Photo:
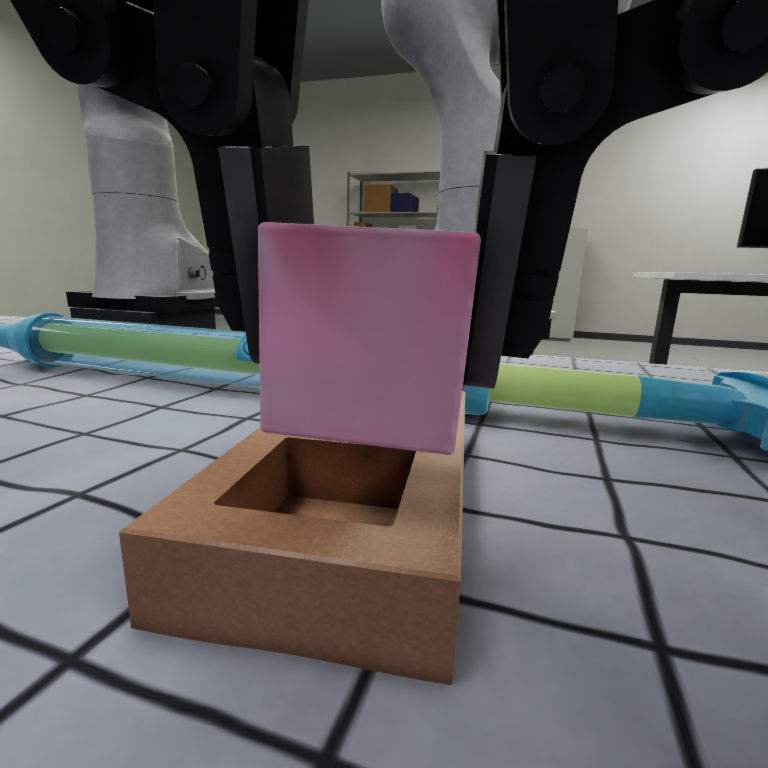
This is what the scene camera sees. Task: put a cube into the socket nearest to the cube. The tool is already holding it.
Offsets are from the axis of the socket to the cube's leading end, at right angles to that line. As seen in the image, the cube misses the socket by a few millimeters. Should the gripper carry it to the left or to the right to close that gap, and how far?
To the left, 9.3 mm
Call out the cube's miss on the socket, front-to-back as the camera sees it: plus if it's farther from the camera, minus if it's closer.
-7.1 mm
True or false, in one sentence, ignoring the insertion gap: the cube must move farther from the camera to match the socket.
True, it must move farther from the camera.
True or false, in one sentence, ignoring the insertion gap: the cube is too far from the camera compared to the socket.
False, it is not too far from the camera.
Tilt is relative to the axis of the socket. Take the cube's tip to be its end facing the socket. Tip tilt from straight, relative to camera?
2° away from the camera.
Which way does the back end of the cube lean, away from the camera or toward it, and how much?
Toward the camera, 2 degrees.
